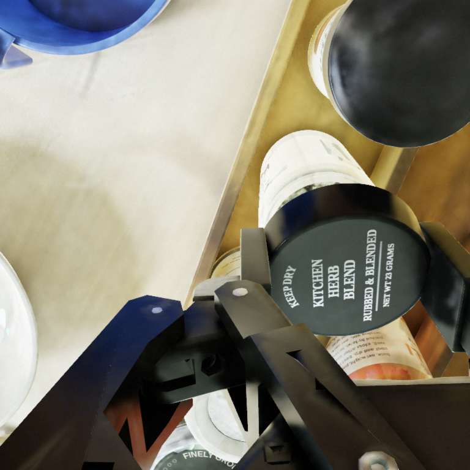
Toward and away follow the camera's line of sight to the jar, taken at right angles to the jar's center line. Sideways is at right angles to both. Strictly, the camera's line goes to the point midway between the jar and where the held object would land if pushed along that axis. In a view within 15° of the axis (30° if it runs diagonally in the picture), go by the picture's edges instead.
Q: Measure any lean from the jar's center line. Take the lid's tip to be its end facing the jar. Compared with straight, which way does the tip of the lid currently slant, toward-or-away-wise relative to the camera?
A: Toward the camera

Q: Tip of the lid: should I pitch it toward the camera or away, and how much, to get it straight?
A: Away, 21°

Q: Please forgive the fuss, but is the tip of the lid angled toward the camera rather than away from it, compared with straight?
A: Yes

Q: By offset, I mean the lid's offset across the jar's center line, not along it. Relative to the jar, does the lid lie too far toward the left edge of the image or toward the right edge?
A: It lies too far toward the right edge.

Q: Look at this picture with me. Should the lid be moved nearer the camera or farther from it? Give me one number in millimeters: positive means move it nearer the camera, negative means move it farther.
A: -3 mm

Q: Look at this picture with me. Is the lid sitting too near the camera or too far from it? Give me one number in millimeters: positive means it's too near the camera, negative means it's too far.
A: +3 mm

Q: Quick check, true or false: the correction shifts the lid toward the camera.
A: False
